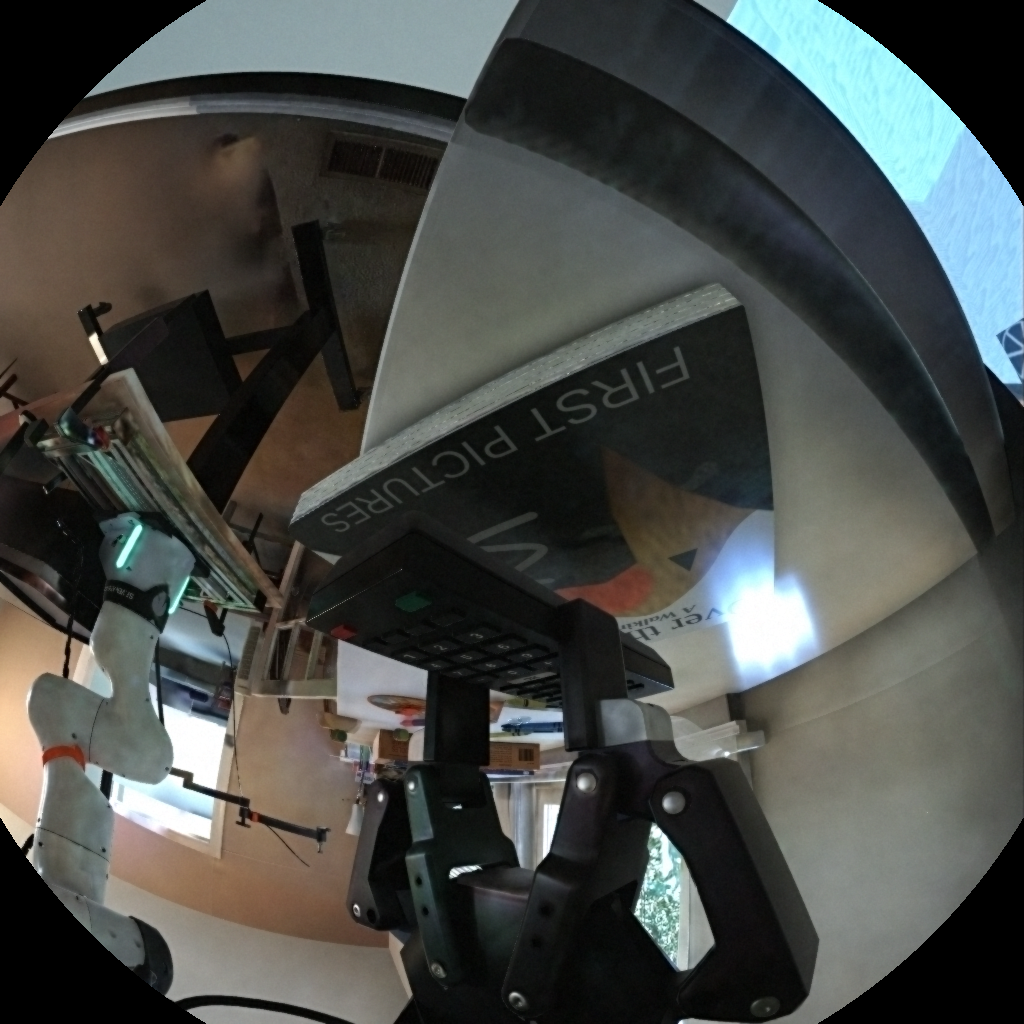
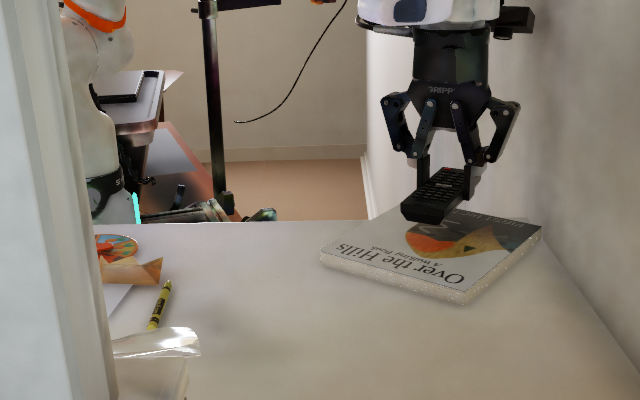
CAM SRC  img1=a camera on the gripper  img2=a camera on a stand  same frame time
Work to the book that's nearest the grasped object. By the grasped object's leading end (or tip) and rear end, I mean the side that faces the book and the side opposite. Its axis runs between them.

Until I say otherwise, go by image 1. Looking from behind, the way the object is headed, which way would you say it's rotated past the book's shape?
Counterclockwise.
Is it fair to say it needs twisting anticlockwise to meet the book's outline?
No
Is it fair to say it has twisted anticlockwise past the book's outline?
Yes
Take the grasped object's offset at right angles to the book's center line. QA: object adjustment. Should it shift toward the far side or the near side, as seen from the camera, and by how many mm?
Far side, 26.4 mm
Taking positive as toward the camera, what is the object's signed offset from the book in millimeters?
+26.4 mm
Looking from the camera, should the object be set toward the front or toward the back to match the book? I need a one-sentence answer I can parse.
It should be set toward the back.
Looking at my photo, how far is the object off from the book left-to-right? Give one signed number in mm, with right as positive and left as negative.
-19.2 mm
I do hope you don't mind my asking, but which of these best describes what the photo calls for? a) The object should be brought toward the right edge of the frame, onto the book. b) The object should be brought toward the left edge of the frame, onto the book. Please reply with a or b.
a
